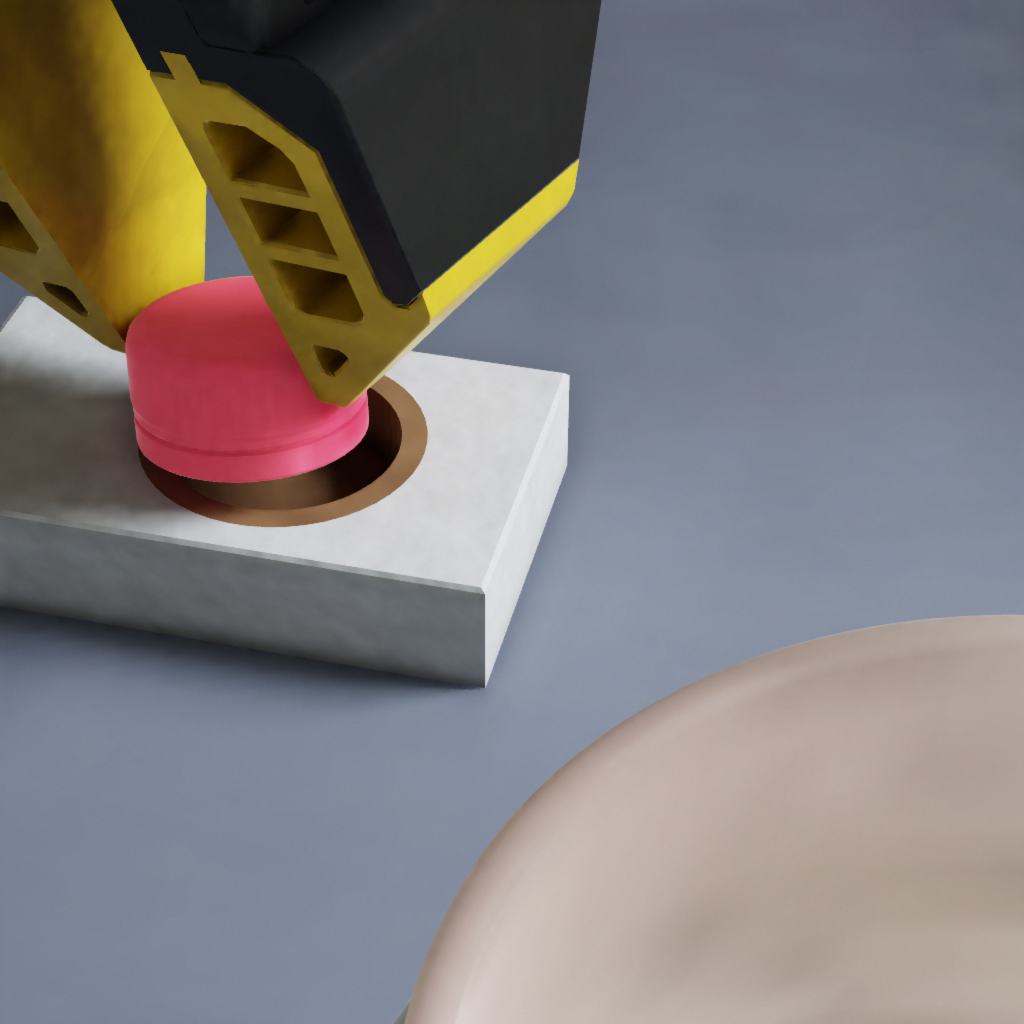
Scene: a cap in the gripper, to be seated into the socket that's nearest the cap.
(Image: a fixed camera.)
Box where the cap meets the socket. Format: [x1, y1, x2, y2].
[0, 230, 480, 710]
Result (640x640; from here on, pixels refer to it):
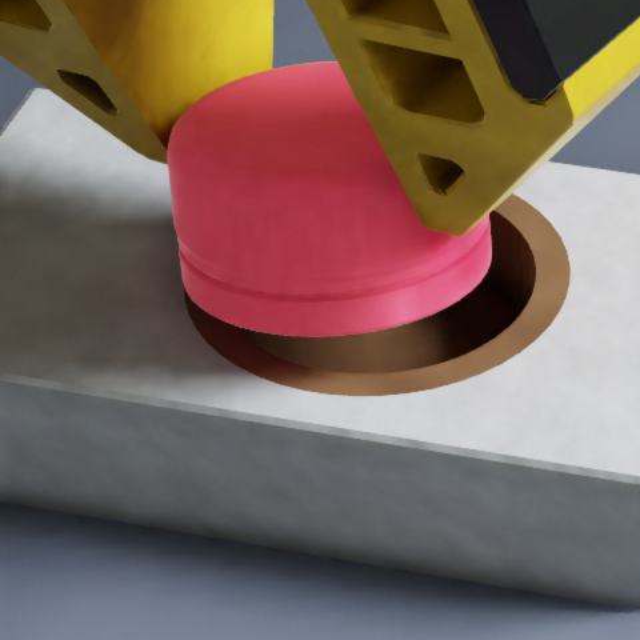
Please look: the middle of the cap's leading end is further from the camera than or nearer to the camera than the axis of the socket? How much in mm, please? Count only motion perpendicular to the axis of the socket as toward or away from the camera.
1.8 mm nearer
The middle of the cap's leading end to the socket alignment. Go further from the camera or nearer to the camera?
further
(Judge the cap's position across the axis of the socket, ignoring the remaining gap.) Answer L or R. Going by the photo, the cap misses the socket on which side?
L
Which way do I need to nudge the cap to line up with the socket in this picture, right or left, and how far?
Right, 4.0 mm
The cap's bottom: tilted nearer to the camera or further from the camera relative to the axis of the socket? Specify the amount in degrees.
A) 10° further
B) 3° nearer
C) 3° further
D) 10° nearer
D
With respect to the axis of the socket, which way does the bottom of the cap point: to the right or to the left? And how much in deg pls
1° right
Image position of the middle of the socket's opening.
(378, 275)
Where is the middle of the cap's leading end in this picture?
(338, 266)
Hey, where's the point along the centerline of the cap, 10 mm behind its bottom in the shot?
(329, 176)
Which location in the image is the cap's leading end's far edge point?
(334, 201)
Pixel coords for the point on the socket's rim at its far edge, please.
(370, 184)
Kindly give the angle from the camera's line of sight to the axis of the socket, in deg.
53
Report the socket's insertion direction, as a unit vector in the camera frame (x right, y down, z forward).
[-0.01, 0.78, 0.62]
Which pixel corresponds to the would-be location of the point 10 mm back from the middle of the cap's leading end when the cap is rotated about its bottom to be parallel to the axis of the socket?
(331, 185)
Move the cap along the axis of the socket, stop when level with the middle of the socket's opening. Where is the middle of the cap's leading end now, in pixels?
(339, 288)
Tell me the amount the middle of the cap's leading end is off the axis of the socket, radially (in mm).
4.4
